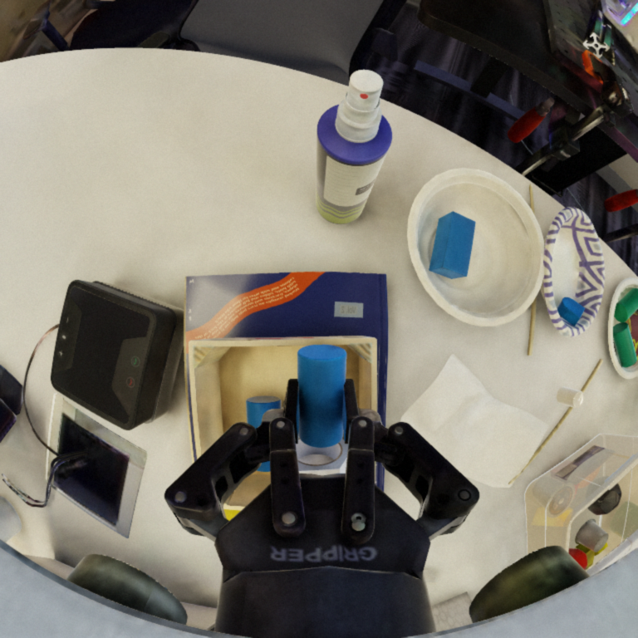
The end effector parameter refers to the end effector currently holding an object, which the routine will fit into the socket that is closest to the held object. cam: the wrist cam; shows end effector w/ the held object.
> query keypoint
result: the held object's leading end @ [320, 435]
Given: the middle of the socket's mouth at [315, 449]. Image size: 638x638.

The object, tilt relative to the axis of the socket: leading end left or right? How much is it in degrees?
1° left
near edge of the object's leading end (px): [321, 448]
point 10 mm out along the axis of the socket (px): [315, 437]
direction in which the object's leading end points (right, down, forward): [-0.01, 0.97, 0.22]
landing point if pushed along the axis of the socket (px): [320, 452]
